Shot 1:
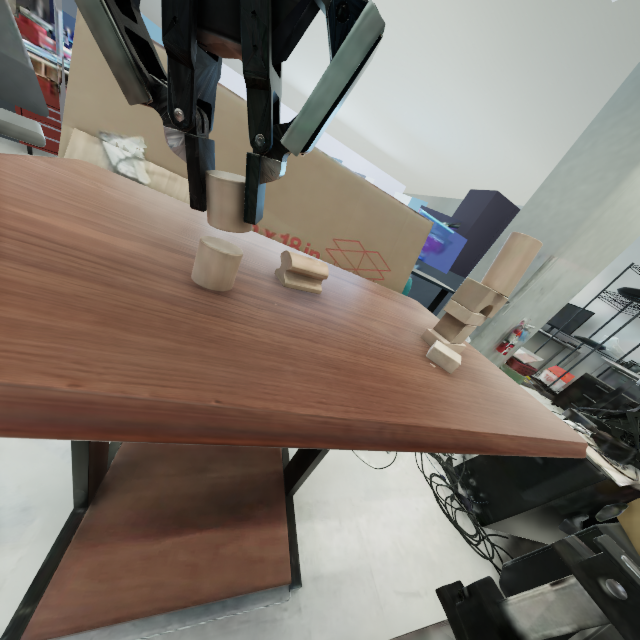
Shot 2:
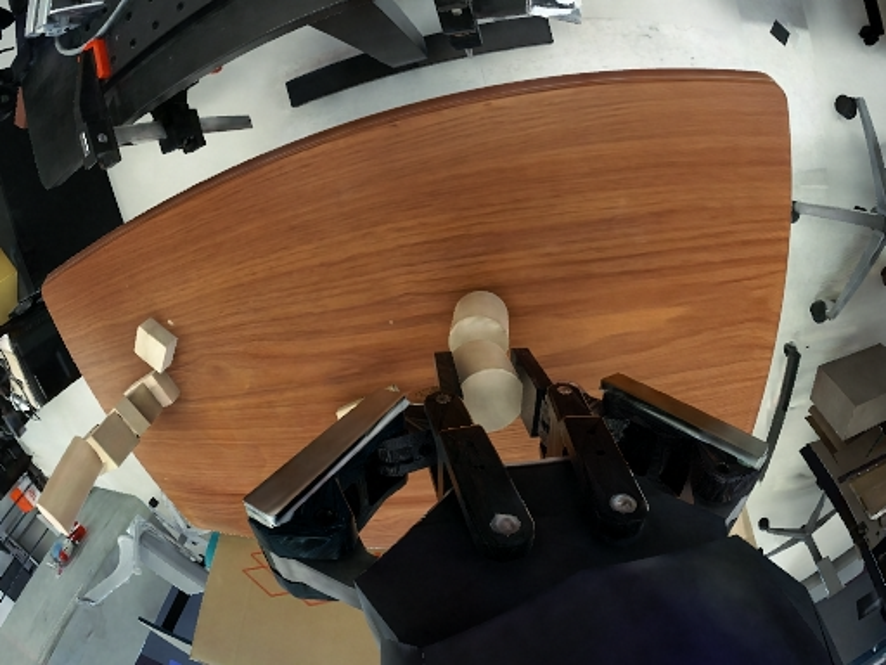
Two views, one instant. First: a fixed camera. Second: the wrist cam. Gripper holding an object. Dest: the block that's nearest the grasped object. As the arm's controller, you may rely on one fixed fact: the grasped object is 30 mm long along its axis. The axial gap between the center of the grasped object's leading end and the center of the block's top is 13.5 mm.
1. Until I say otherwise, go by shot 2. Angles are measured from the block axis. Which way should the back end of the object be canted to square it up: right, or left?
It should be canted left.

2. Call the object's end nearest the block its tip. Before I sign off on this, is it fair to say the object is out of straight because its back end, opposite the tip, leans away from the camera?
No

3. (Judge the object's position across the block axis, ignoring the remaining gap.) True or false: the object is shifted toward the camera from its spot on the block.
False

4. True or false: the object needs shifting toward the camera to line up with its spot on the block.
True

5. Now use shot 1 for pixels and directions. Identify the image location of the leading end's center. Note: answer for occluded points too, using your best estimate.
(230, 225)

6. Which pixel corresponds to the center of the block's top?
(222, 245)

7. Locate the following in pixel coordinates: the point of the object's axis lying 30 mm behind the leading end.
(231, 176)

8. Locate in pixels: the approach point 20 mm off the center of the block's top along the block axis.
(230, 216)

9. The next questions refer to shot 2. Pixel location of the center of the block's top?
(478, 343)

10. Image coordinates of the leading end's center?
(477, 368)

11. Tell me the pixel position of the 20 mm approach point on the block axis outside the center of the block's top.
(477, 367)

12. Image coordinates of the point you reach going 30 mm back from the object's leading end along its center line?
(489, 402)

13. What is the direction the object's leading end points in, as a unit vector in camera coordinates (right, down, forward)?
[-0.09, -0.34, 0.93]

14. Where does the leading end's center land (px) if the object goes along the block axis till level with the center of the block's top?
(478, 352)

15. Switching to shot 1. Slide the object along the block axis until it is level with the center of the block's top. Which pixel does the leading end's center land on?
(225, 243)

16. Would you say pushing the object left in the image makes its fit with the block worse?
No

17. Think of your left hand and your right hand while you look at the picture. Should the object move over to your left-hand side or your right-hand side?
It should move over to the left-hand side.

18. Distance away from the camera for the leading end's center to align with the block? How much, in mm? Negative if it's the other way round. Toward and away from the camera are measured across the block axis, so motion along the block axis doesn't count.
-5

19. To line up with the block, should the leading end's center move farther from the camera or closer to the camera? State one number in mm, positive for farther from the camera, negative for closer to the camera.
-5
